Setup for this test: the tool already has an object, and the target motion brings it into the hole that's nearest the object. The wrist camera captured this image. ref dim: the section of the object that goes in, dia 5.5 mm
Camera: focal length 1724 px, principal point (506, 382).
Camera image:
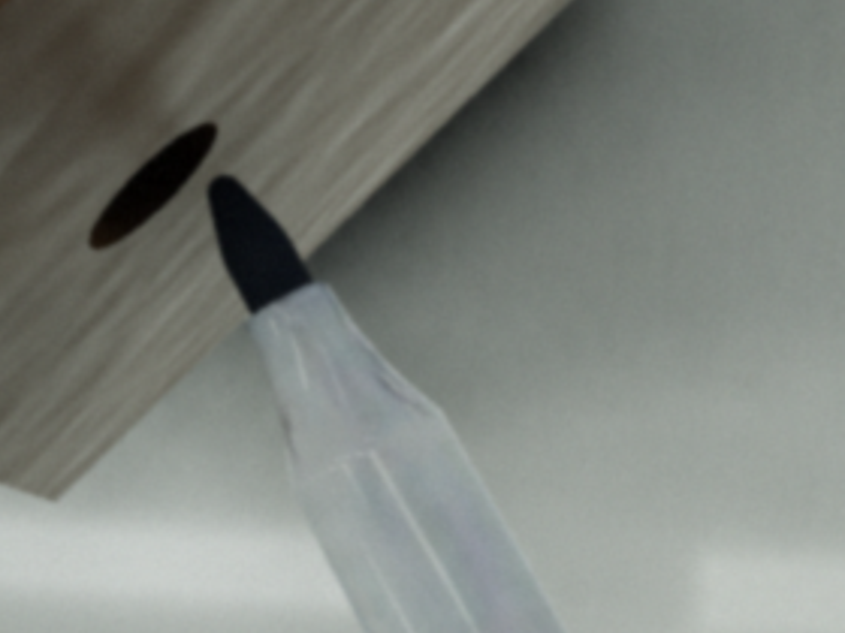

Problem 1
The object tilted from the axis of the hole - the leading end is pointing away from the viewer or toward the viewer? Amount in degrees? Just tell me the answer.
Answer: away, 2°
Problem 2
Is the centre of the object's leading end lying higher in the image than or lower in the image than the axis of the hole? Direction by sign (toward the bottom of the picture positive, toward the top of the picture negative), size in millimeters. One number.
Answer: -2.4
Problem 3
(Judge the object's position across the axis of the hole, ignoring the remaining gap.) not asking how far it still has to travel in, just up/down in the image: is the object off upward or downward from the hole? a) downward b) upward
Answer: b
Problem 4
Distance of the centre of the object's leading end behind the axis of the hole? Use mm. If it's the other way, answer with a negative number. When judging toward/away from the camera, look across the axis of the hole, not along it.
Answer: 0.0
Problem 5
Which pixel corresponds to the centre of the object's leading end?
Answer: (216, 177)
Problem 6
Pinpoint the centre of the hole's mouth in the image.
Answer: (153, 186)
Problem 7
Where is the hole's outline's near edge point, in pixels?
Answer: (136, 171)
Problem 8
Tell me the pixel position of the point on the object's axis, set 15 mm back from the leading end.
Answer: (367, 453)
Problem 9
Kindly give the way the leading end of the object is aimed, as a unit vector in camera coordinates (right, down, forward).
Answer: [-0.48, -0.87, 0.07]
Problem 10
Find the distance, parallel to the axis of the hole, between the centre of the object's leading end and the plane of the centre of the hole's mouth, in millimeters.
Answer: 1.8 mm
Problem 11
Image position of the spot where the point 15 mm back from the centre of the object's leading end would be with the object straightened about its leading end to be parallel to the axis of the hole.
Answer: (441, 397)
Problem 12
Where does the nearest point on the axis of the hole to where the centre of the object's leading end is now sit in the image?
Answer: (180, 213)
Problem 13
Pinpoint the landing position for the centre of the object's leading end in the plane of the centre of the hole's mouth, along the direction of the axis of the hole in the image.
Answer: (189, 151)
